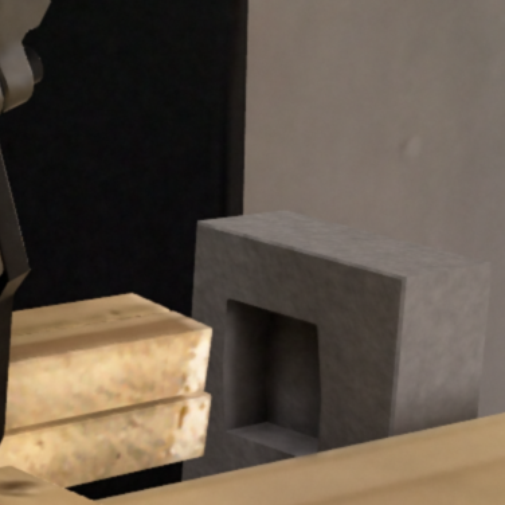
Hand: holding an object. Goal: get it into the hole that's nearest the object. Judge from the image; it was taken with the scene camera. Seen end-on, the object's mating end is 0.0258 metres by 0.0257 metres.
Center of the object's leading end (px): (169, 372)
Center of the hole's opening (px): (271, 379)
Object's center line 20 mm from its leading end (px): (93, 387)
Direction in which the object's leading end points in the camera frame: [0.65, -0.15, 0.74]
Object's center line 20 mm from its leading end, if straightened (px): (92, 387)
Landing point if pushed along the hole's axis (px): (283, 351)
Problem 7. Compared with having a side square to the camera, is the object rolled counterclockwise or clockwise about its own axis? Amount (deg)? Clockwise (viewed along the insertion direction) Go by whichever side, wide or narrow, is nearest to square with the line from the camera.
26 degrees clockwise
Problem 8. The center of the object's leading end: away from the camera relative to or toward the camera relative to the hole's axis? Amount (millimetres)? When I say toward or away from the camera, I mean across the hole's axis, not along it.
5 mm toward
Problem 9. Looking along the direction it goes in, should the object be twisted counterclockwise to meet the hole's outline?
Yes.
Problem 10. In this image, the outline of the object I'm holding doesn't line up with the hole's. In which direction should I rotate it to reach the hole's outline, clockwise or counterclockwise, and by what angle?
Counterclockwise, 5°.
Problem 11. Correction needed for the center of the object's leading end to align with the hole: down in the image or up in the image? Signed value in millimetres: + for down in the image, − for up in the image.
+5
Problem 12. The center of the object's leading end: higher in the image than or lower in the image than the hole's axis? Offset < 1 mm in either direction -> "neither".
Higher
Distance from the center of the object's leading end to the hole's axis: 7 mm
